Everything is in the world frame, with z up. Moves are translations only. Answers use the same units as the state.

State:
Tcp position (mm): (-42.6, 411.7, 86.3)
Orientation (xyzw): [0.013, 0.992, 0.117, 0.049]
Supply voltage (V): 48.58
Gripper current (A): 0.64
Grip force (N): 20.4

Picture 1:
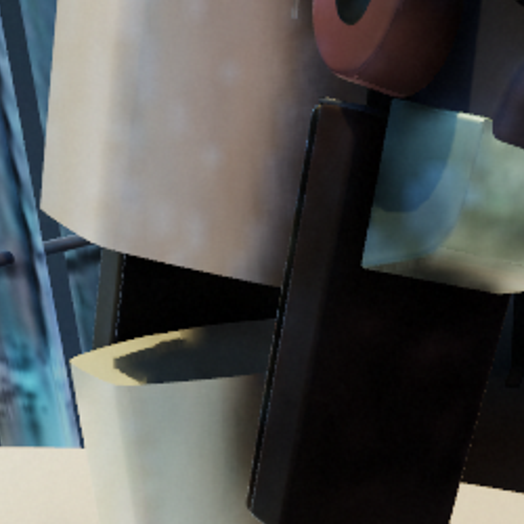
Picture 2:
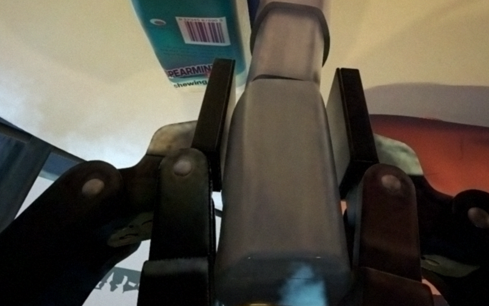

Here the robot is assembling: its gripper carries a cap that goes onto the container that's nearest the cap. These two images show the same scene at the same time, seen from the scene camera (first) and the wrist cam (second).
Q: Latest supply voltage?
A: 48.58 V
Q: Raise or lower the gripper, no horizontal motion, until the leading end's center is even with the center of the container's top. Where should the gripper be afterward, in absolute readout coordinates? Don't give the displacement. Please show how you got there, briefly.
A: Now at (-42.6, 411.7, 86.3)
Move by (0.0, 0.0, -8.4)
x: -42.6 + 0.0 = -42.6
y: 411.7 + 0.0 = 411.7
z: 86.3 - 8.4 = 77.9
=> (-42.6, 411.7, 77.9)
